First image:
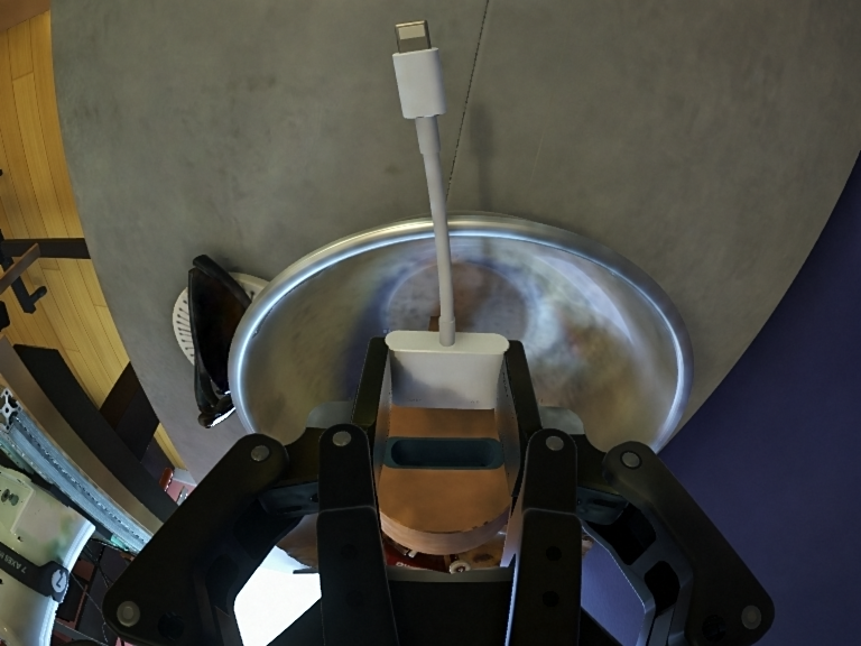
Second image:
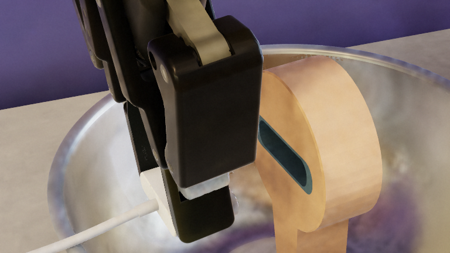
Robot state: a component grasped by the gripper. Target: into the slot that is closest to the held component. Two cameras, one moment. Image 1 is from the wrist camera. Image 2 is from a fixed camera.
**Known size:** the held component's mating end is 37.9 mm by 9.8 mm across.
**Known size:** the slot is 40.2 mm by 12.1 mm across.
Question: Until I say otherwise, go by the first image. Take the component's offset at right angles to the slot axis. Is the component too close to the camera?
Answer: No.

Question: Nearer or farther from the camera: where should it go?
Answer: nearer
